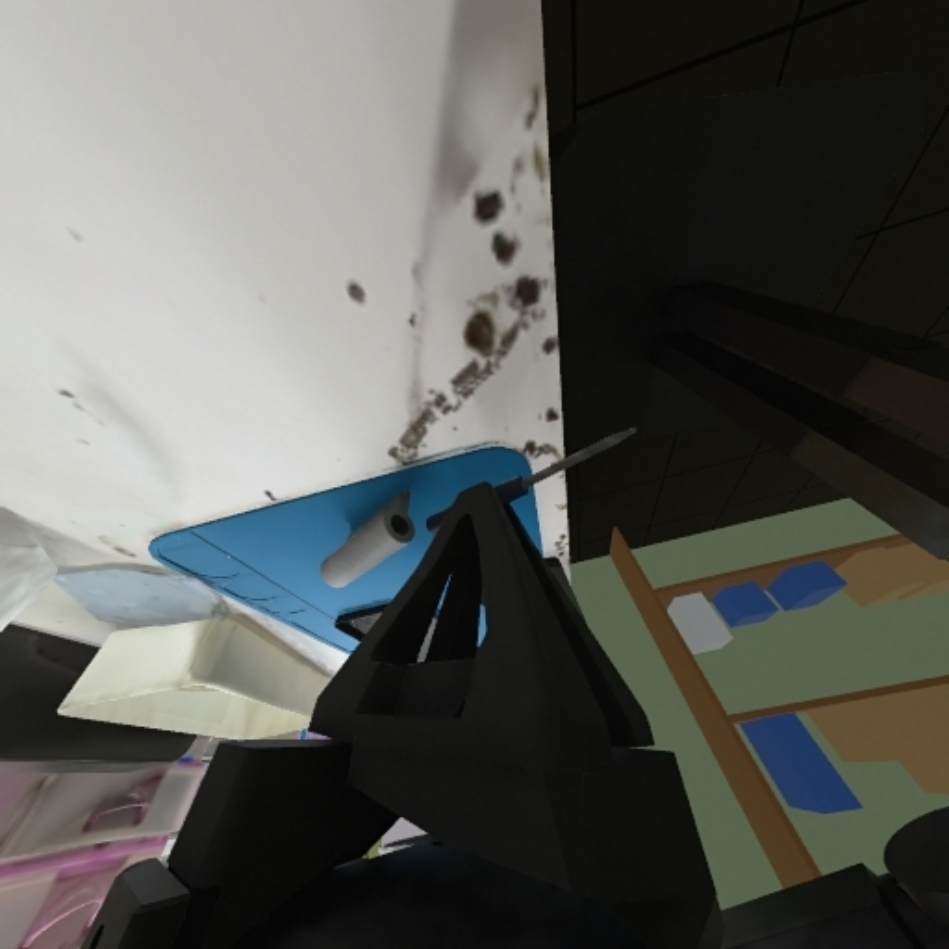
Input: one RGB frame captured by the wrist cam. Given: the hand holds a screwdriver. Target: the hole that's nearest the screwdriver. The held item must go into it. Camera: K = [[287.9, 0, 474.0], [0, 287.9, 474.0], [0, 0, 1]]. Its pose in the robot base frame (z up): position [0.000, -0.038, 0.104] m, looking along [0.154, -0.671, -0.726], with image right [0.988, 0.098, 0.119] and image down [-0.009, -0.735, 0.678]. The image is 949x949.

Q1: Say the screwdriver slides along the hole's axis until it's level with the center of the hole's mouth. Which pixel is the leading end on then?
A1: (418, 534)
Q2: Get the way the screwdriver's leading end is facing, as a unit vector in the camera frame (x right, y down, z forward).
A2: [-0.79, 0.40, 0.46]
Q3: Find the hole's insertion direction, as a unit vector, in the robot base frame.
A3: [-0.69, -0.73, 0.00]
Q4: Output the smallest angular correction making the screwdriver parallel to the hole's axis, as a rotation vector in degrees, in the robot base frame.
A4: [-6, 6, 3]
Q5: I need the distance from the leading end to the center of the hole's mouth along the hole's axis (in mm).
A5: 8.3 mm
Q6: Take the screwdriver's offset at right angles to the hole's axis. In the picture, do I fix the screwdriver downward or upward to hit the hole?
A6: Fix it upward in the picture.
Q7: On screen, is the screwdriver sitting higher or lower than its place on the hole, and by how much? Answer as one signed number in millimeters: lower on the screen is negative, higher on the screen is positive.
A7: -8.1 mm
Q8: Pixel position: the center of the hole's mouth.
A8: (399, 524)
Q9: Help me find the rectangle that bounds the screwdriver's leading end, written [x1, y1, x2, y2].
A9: [424, 516, 438, 535]
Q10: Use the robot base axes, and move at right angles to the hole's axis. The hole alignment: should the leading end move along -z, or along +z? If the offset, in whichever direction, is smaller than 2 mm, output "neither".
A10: neither
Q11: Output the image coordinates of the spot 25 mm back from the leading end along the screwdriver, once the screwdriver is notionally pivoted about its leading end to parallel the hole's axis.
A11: (474, 496)
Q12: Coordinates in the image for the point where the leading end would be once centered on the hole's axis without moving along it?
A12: (412, 515)
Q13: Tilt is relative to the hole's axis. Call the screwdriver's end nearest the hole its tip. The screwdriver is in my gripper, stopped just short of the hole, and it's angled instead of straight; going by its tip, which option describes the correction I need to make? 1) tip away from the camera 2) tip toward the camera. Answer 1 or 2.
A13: 2
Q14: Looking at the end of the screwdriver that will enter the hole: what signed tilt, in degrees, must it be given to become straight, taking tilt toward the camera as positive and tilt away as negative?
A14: 5°
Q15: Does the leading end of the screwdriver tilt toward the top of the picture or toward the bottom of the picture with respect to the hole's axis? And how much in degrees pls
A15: Up, 8°
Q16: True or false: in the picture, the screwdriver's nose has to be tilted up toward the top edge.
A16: False
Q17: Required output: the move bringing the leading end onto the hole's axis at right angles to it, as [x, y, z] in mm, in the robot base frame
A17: [-7.6, 7.2, -0.2]
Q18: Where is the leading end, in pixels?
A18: (431, 525)
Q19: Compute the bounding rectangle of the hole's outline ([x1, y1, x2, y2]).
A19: [390, 514, 408, 535]
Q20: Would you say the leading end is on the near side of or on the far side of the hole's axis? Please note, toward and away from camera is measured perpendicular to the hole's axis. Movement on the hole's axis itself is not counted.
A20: Far side
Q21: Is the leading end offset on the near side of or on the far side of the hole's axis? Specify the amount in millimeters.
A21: Far side, 6.6 mm
